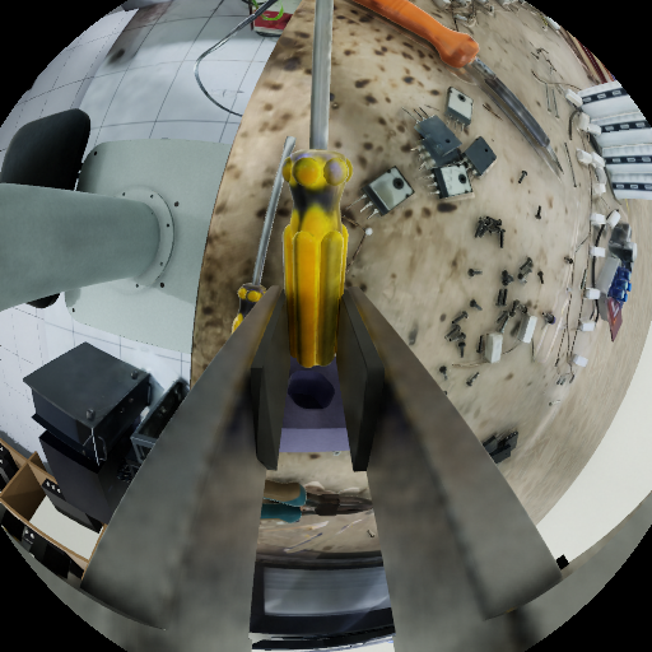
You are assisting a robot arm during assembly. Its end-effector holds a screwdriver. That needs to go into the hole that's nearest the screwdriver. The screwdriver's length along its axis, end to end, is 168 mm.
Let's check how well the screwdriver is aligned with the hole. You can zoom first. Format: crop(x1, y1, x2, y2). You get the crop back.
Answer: crop(180, 120, 520, 460)
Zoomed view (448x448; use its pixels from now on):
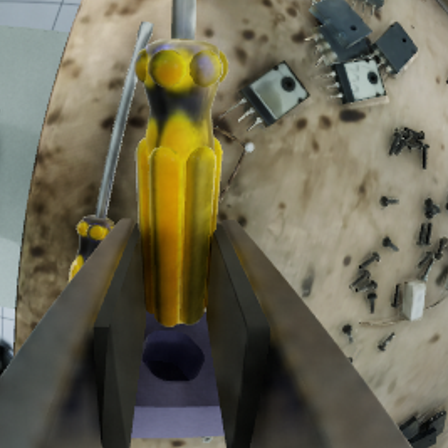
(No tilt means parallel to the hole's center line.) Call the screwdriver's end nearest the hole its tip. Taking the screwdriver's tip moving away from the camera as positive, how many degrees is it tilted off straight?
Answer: 3°
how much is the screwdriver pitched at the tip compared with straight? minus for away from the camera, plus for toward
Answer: -3°
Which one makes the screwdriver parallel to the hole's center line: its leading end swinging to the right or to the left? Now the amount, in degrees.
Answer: left, 13°
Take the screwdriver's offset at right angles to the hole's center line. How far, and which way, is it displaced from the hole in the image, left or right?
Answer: 3.2 mm left
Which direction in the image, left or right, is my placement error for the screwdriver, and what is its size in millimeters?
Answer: Left, 3.2 mm
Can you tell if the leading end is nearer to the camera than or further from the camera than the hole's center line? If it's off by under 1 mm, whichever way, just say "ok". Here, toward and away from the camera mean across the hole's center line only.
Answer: further
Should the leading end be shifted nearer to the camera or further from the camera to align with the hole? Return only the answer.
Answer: nearer
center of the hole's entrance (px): (172, 354)
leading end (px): (176, 309)
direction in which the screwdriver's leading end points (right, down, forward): [-0.04, 0.79, 0.61]
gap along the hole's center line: 10.8 mm
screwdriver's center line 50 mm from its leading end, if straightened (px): (231, 143)
